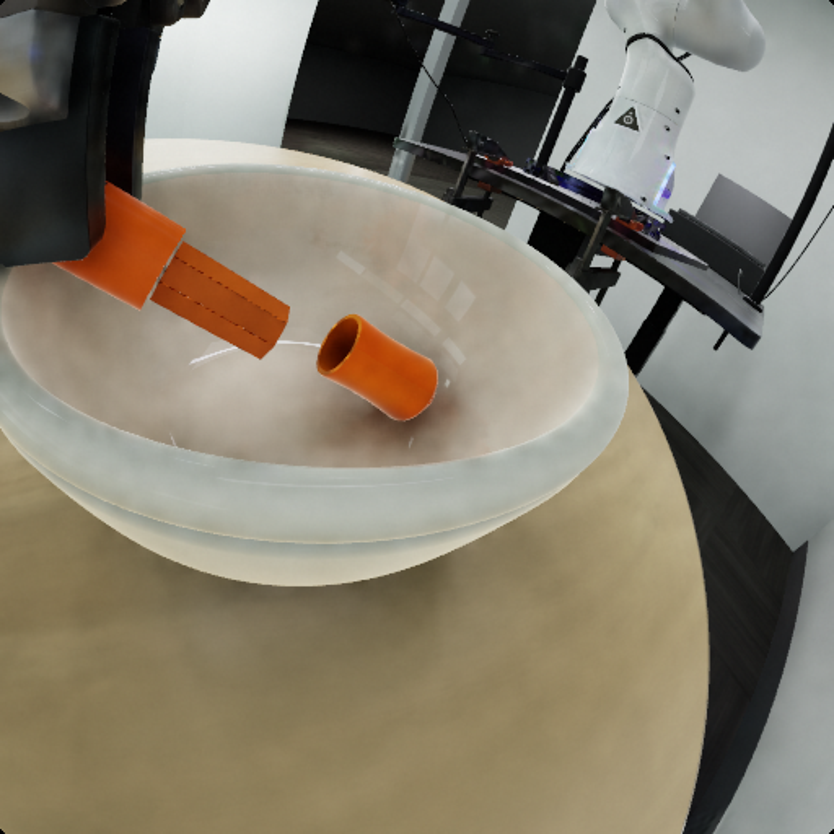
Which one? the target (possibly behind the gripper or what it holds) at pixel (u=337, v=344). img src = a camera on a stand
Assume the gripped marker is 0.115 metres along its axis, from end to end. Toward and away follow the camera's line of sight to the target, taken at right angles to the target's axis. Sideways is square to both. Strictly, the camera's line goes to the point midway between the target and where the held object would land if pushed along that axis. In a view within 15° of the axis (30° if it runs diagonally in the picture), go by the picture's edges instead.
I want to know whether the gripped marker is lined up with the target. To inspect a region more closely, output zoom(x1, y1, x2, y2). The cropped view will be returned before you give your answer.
zoom(100, 200, 430, 530)
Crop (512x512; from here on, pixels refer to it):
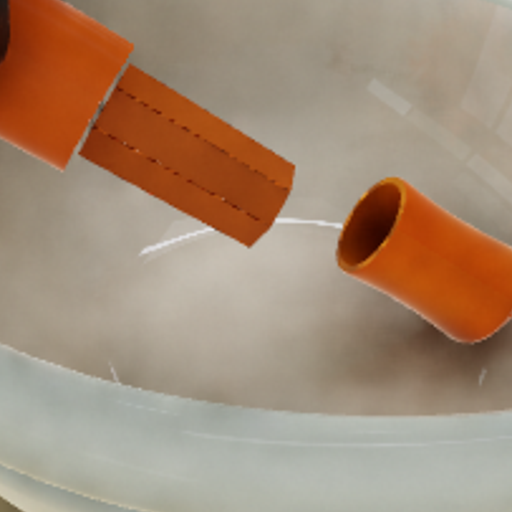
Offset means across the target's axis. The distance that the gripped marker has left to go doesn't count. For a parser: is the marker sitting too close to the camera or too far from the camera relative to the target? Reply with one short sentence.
It is too close to the camera.
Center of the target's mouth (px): [369, 223]
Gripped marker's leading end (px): [267, 204]
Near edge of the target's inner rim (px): [389, 234]
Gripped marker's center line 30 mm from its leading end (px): [79, 96]
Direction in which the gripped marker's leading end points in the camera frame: [0.65, 0.37, 0.66]
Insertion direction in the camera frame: [0.66, 0.37, 0.66]
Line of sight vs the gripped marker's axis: 72 degrees
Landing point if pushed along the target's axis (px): [366, 261]
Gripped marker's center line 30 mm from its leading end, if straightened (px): [78, 97]
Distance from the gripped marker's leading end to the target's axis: 8 mm
